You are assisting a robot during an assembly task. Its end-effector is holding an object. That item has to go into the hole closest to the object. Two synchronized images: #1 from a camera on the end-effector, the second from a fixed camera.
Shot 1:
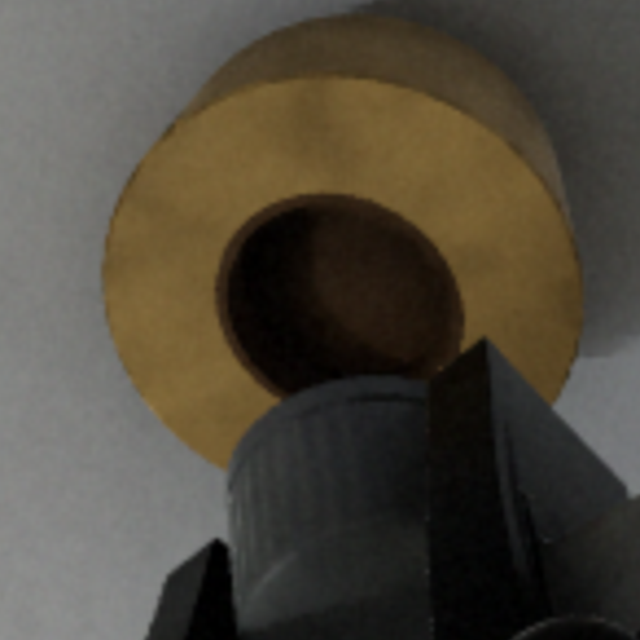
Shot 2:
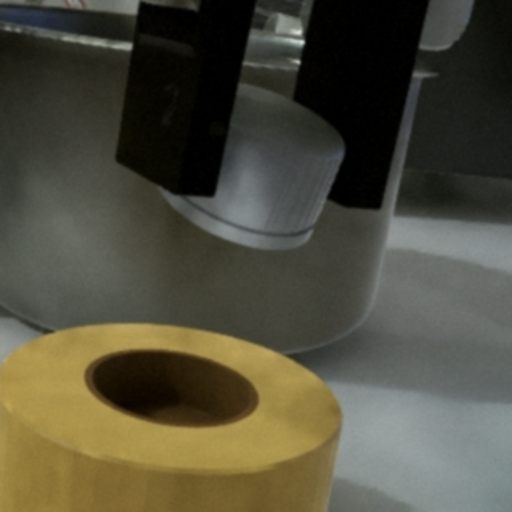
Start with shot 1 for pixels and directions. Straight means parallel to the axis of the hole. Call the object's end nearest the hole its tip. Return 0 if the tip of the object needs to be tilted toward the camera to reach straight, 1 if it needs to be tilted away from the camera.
1
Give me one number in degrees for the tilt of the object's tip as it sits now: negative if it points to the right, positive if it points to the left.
+15°
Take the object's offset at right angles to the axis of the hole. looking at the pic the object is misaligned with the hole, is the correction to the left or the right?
to the left
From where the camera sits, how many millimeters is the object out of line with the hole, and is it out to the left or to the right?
6.8 mm, to the right
